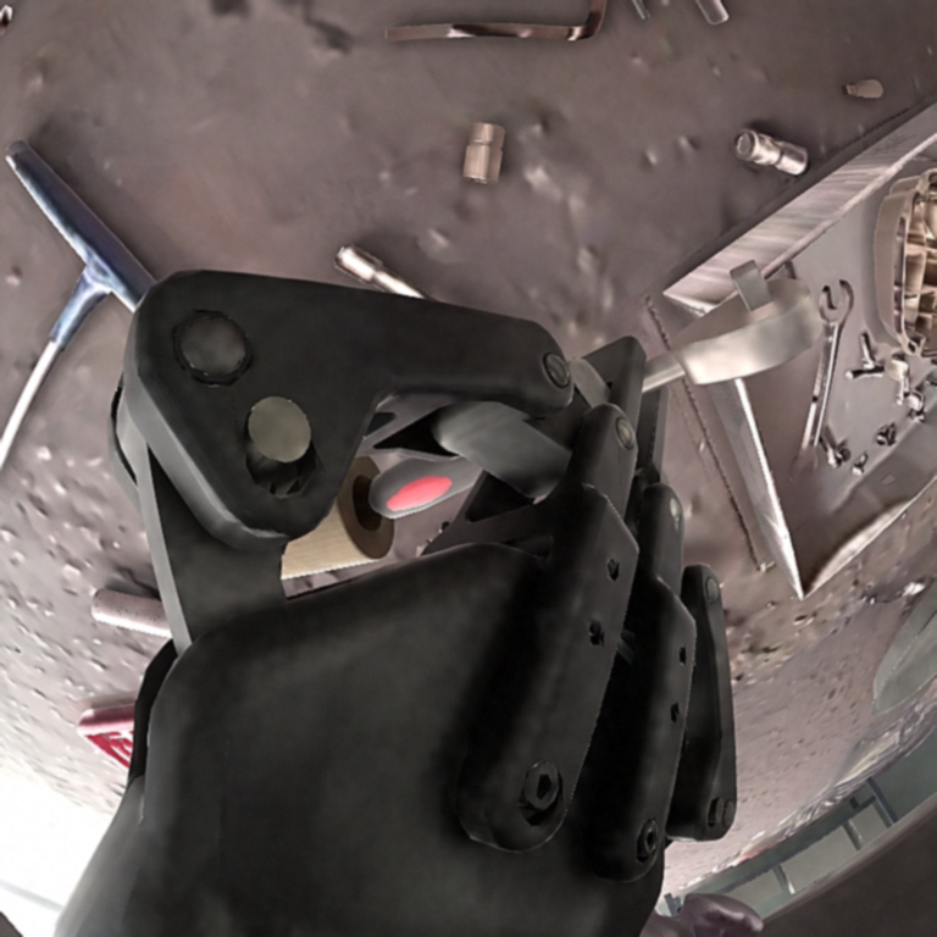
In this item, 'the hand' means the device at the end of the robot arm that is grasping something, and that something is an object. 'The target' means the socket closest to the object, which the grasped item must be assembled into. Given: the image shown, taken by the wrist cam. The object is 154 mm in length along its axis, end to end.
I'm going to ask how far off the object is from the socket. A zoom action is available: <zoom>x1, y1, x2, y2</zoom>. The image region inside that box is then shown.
<zoom>350, 380, 550, 580</zoom>
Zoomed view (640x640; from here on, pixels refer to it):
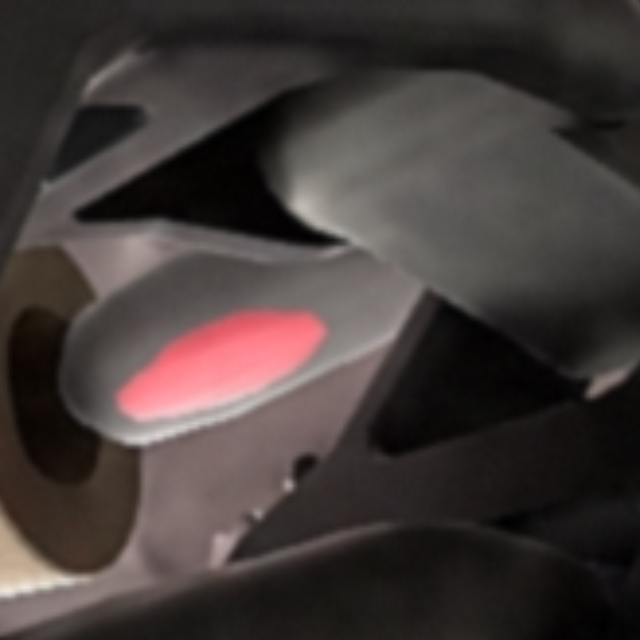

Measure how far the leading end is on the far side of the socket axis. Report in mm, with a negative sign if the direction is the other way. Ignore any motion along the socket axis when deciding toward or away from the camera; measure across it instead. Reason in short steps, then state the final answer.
Leading end at (92, 386), socket at (55, 395)
Gap along the axis ≈ 5.0 mm
Pushed straight in, it lands at (56, 396)
Its miss has a component of 0.3 px to the far side
Scale that way ≈ 3.86 px/mm
Offset = 0.3 / 3.86 = 0.1 mm
Answer: 0.1

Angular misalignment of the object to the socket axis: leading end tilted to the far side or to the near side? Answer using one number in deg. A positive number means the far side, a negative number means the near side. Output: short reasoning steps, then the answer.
If it were straight, the object would be seen about 64° from end-on
It's seen about 37° from end-on
Its rear end leans 64 - 37 = 27° to the near side, so its leading end points to the far side
Answer: 27
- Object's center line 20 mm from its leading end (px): (193, 339)
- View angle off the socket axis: 62°
